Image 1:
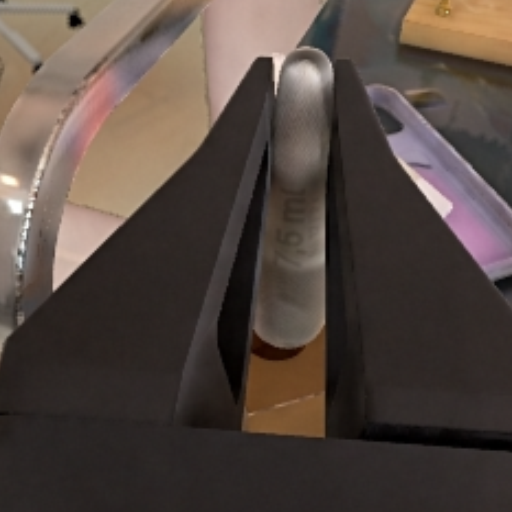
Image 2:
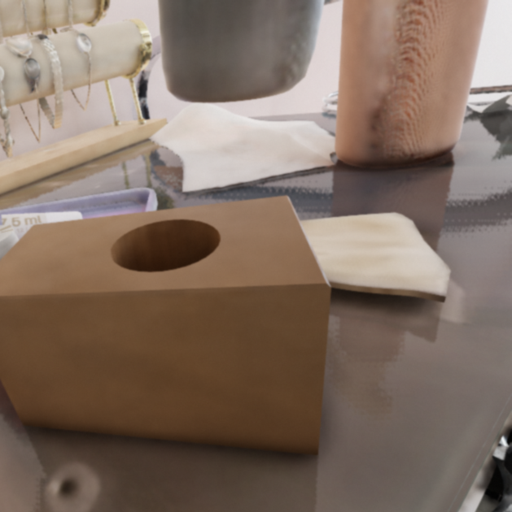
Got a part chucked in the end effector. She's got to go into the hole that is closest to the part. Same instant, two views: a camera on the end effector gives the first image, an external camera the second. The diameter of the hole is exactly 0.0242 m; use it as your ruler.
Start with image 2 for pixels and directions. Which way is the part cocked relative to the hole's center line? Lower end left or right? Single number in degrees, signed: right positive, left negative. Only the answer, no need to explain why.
-6.6

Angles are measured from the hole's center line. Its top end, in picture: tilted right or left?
right

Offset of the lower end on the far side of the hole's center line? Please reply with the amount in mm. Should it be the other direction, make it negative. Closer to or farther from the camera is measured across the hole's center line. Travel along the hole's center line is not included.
-3.8

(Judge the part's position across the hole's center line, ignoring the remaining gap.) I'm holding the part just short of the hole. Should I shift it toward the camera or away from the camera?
I should shift it away from the camera.

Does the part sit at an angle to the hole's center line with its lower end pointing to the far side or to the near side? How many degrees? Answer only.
far side, 3.3°
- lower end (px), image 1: (287, 318)
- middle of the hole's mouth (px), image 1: (275, 331)
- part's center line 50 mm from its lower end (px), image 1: (294, 207)
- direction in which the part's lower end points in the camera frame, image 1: [0.01, 0.50, 0.86]
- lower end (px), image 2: (231, 91)
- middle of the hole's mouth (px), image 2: (163, 242)
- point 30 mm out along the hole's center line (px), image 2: (139, 99)
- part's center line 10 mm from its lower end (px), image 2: (236, 19)
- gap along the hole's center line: 28.4 mm
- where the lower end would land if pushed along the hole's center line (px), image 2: (240, 242)
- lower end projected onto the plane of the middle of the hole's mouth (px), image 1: (284, 370)

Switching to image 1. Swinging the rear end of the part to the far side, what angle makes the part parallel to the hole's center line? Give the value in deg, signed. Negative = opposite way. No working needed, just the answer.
7.4

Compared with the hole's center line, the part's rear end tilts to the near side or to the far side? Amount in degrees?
near side, 7.4°
